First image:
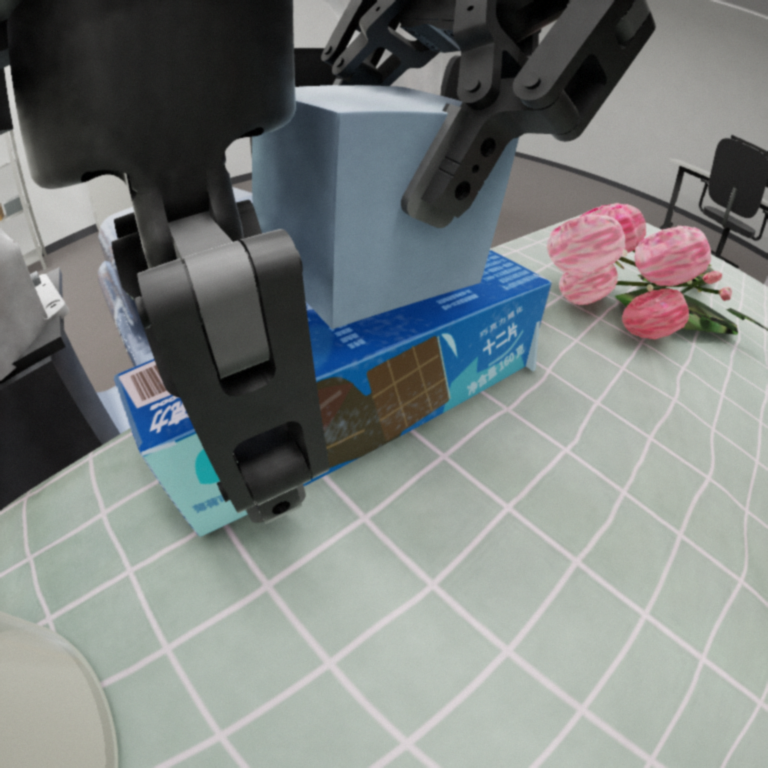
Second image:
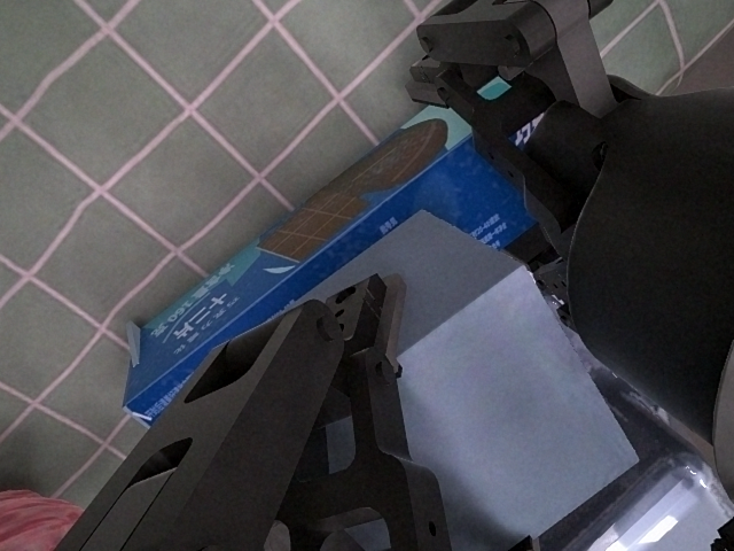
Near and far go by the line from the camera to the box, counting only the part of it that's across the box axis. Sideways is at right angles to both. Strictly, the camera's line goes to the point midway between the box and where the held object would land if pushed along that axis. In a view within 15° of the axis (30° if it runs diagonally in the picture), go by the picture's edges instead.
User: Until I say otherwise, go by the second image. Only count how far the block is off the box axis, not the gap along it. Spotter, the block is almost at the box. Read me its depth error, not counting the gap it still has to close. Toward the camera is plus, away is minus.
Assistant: -16 mm
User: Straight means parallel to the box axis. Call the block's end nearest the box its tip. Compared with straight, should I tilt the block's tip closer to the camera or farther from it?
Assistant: Closer to the camera.
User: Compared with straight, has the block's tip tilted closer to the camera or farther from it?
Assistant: Farther from the camera.
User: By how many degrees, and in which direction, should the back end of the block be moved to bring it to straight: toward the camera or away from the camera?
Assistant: 7.0°, away from the camera
